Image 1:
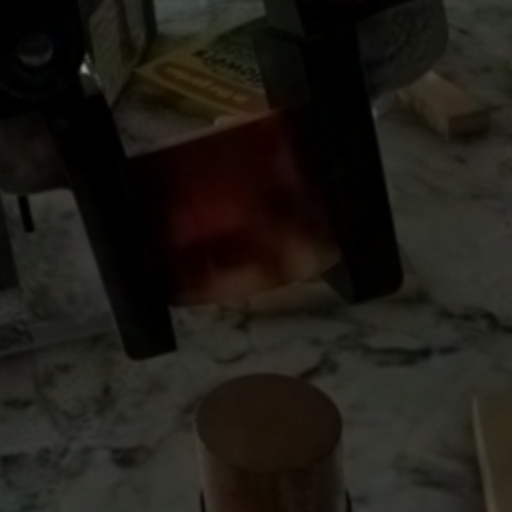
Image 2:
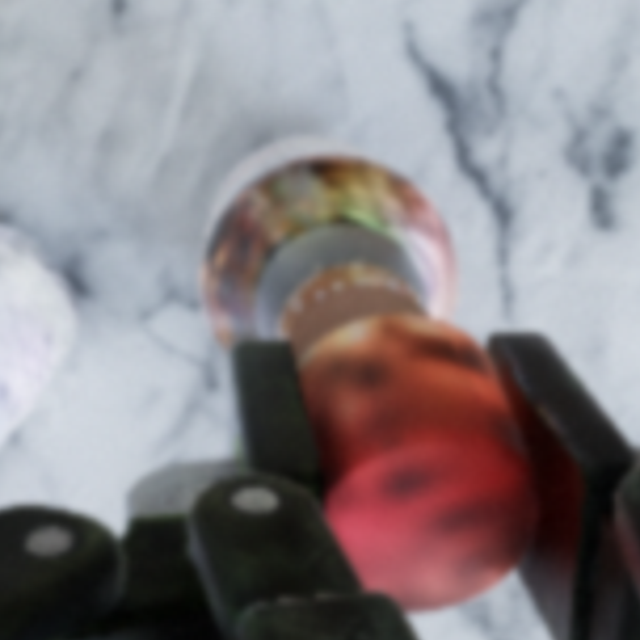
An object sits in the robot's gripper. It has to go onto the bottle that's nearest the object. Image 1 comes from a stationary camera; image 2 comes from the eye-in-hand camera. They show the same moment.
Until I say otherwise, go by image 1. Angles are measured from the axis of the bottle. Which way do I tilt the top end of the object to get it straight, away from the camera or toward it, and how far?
Toward the camera, 23 degrees
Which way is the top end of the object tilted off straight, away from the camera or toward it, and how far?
Away from the camera, 23 degrees
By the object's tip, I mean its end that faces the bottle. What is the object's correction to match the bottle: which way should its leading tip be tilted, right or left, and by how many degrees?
Left, 11 degrees
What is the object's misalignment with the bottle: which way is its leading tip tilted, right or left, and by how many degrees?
Right, 11 degrees
